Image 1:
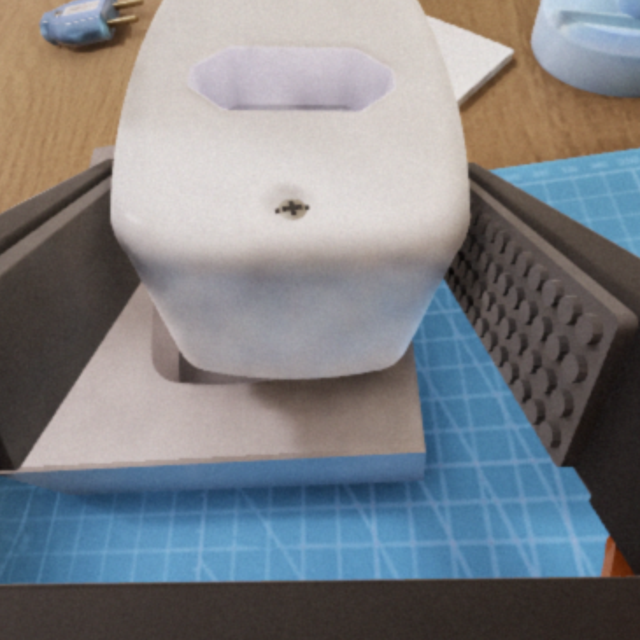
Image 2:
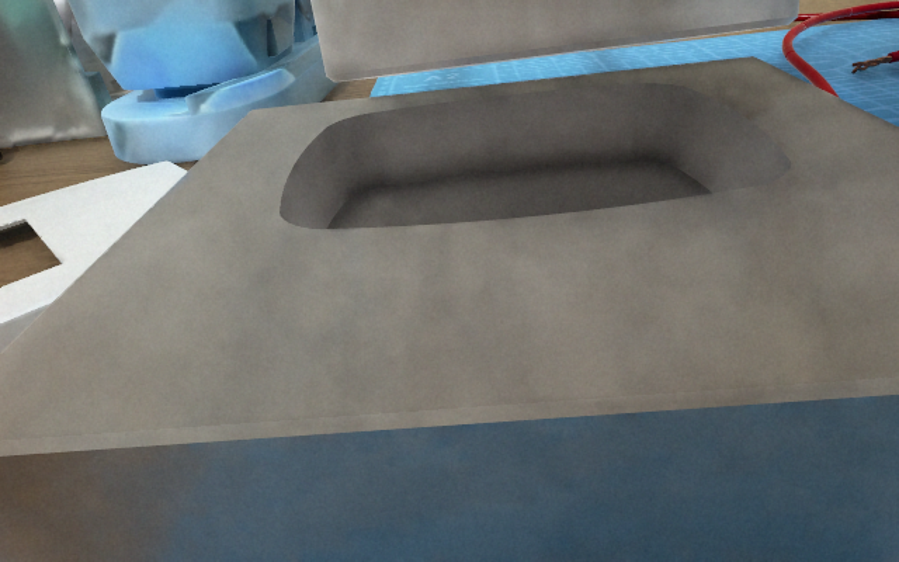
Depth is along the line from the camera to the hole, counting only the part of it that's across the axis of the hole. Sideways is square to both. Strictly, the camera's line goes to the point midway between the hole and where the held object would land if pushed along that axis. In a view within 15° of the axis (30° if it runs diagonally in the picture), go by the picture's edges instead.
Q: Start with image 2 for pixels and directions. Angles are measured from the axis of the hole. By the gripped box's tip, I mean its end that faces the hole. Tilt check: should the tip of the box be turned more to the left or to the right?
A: left
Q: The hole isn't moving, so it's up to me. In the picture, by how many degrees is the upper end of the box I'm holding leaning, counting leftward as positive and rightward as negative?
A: 2°
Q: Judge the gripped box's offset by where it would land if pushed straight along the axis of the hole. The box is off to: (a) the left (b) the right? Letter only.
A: b
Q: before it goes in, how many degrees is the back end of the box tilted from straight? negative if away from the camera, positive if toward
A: -12°
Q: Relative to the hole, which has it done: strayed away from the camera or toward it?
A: away
